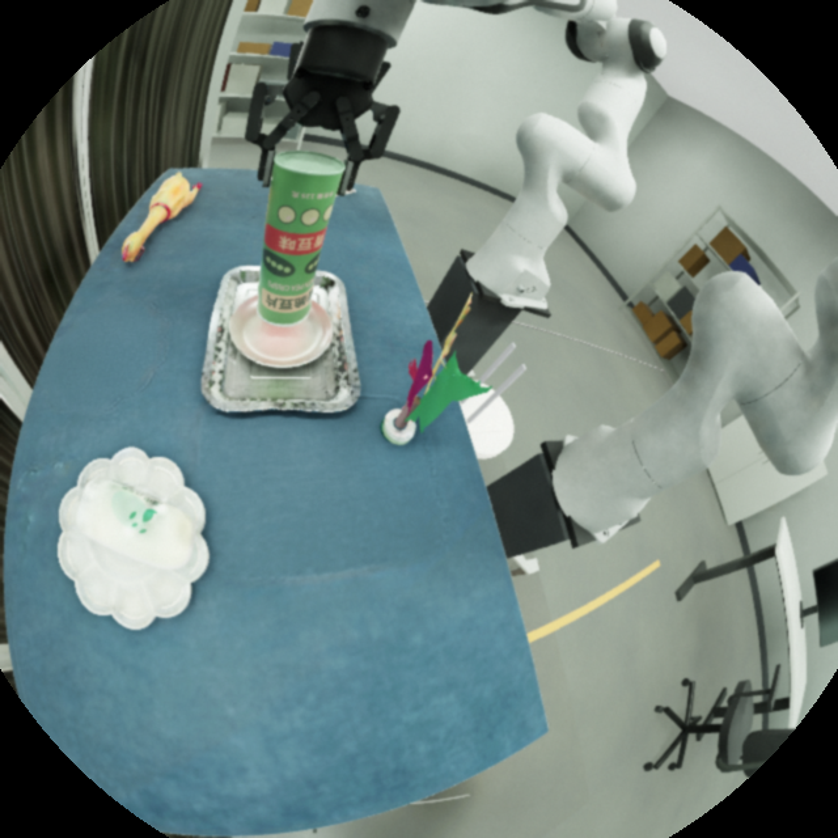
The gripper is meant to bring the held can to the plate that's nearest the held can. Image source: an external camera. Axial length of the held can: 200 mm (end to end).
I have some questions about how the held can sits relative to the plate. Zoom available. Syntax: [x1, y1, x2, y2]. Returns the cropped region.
[30, 120, 370, 460]
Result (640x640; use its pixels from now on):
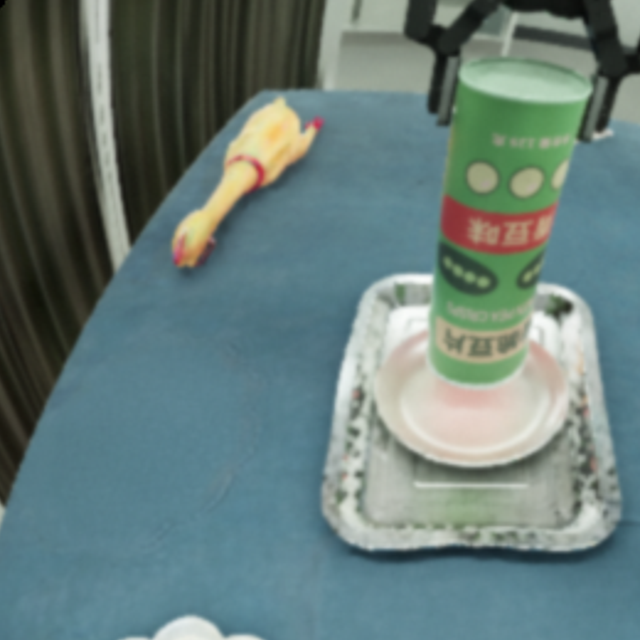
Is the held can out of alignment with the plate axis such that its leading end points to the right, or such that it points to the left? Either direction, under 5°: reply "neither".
neither
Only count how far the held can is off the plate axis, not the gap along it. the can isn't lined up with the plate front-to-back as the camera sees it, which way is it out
back, away from the camera
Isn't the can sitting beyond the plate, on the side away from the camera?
Yes
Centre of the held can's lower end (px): [475, 355]
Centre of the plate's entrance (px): [473, 385]
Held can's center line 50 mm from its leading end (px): [483, 298]
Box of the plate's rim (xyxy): [377, 323, 565, 461]
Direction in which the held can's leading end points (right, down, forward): [-0.37, 0.49, 0.79]
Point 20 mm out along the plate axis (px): [476, 364]
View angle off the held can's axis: 48°
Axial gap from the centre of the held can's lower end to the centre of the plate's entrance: 11.5 mm
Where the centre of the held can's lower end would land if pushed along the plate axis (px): [474, 367]
